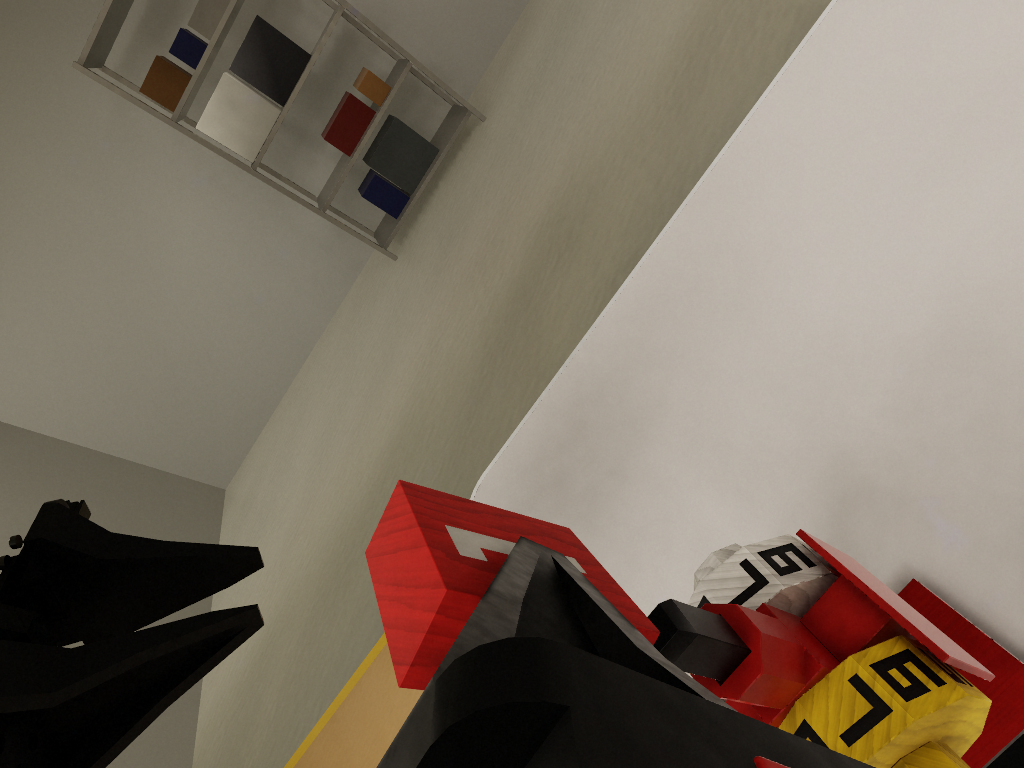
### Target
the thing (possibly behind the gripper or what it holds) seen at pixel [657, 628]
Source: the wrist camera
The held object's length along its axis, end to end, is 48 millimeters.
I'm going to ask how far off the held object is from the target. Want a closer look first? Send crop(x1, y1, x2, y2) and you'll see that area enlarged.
crop(440, 478, 730, 768)
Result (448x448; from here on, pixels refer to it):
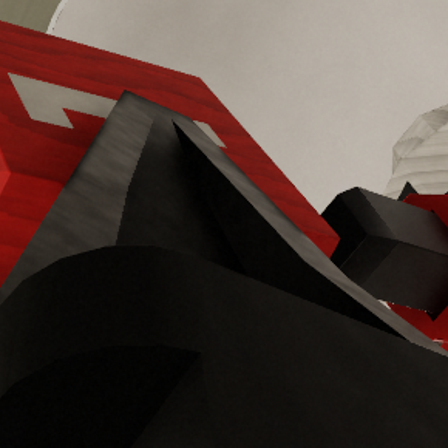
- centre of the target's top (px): (336, 232)
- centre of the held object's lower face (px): (232, 201)
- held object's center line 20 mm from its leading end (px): (121, 178)
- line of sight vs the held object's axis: 50°
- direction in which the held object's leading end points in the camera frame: [0.83, 0.34, 0.45]
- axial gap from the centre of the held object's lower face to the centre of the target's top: 25 mm
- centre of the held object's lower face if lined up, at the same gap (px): (233, 202)
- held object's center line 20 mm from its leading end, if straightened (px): (133, 172)
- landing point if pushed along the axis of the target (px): (336, 232)
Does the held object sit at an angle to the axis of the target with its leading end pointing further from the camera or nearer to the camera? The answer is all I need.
nearer
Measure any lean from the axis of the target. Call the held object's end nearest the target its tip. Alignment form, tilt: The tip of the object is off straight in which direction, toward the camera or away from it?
The tip is off straight by 7° toward the camera.
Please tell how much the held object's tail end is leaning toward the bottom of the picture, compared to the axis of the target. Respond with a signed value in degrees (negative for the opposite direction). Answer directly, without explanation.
3
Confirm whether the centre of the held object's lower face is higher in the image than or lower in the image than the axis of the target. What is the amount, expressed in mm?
0 mm
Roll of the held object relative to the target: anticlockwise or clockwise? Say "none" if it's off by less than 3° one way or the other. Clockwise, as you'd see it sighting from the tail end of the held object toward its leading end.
anticlockwise
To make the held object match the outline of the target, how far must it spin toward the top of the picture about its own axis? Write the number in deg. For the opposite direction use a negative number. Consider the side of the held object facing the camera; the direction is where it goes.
-13
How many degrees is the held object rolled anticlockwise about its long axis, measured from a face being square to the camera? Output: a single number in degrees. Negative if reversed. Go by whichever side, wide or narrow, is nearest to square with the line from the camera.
-30
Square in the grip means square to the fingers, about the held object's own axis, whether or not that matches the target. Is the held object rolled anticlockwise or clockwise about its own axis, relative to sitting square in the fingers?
anticlockwise
